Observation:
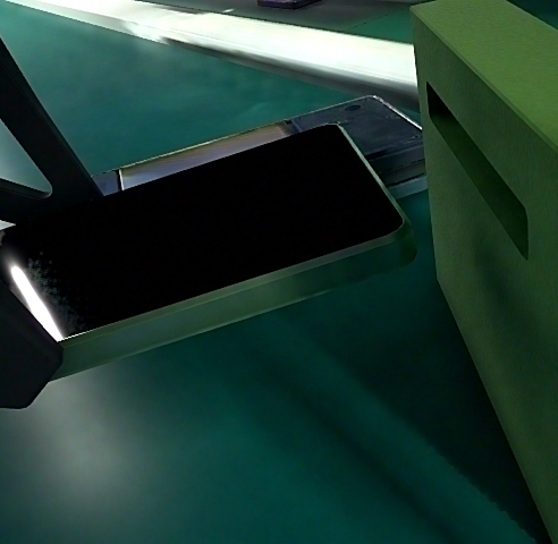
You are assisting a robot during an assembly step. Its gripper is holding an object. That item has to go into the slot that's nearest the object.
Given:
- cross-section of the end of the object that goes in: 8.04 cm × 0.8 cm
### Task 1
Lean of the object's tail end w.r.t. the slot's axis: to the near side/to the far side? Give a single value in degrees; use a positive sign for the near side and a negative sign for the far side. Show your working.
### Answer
If it were straight, the object would be seen about 85° from end-on
It's seen about 82° from end-on
Its tail end leans 85 - 82 = 3° to the near side, so its leading end points to the far side
So: 3

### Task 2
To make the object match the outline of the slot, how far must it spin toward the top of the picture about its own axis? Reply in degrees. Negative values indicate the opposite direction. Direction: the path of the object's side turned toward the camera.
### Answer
-4

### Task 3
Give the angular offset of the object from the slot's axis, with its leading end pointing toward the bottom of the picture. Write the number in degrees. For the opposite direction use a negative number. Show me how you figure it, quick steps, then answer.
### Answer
Leading end at (373, 175)
50 mm back along its center line: (176, 240)
If it were straight, that would be at (171, 216)
The difference has a component of 23.7 px toward the bottom of the picture
At about 4.13 px/mm, that's 23.7 / 4.13 = 5.7 mm
Its tail end leans asin(5.7 / 50) = 7° that way, so its leading end points toward the top of the picture
So: -7
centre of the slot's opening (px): (466, 153)
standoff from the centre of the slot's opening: 22.8 mm
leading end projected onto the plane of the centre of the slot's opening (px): (466, 156)
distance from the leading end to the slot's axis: 0.8 mm
